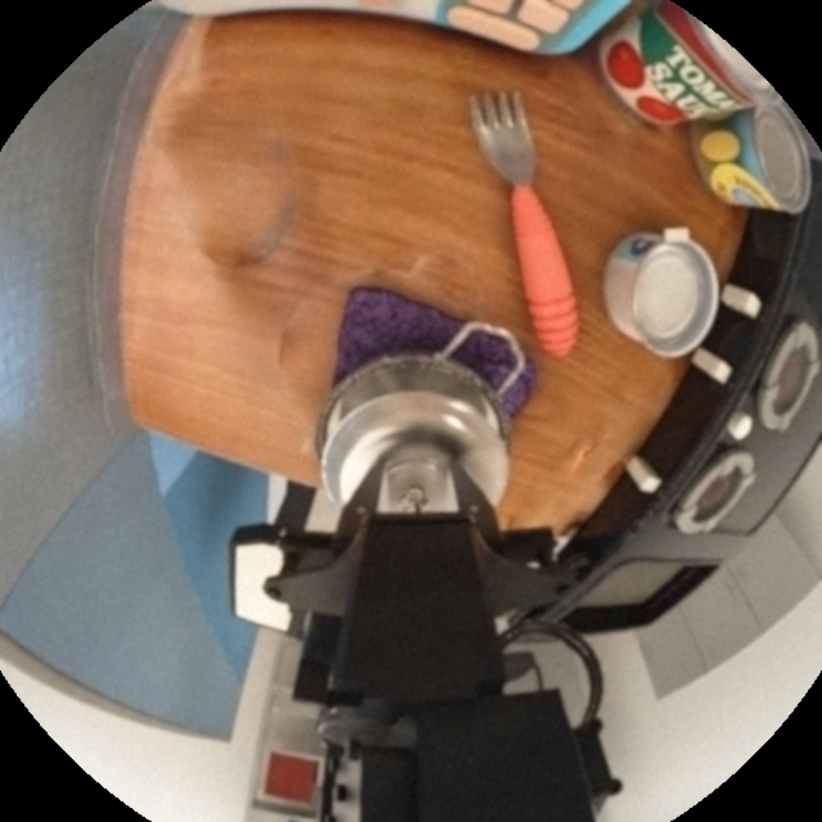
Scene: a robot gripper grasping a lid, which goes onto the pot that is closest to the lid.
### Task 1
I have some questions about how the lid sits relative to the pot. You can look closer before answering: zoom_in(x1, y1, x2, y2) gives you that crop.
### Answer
zoom_in(240, 310, 590, 660)
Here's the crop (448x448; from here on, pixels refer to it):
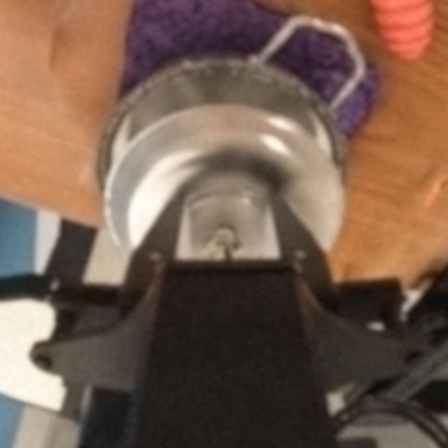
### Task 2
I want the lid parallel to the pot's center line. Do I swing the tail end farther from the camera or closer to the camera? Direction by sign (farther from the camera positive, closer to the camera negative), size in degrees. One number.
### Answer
+6
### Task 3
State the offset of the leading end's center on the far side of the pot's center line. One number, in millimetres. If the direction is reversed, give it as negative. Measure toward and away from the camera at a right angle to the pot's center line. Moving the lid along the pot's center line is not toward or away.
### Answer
+9
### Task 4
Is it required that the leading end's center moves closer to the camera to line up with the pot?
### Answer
Yes
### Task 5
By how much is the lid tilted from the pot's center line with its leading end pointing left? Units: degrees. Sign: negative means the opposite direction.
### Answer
0
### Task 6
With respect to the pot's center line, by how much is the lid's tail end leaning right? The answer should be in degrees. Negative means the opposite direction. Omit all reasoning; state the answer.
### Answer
0
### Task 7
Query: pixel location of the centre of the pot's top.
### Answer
(221, 181)
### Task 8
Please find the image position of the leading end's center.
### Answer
(223, 217)
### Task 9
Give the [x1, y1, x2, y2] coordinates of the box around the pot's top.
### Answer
[97, 60, 345, 266]
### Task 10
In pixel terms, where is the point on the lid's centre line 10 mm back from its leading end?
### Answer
(223, 232)
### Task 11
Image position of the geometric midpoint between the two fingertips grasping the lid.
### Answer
(227, 223)
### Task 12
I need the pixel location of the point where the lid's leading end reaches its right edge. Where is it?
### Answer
(341, 216)
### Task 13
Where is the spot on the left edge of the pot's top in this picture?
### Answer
(96, 179)
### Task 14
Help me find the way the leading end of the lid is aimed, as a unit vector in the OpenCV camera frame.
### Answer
[0.01, -0.40, 0.91]
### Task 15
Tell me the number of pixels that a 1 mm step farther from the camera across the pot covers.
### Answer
2.0
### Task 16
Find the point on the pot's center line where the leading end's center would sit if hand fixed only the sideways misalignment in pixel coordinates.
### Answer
(220, 199)
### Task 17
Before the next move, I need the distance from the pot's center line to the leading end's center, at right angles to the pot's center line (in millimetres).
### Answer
10
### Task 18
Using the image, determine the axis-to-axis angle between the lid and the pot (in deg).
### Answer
6
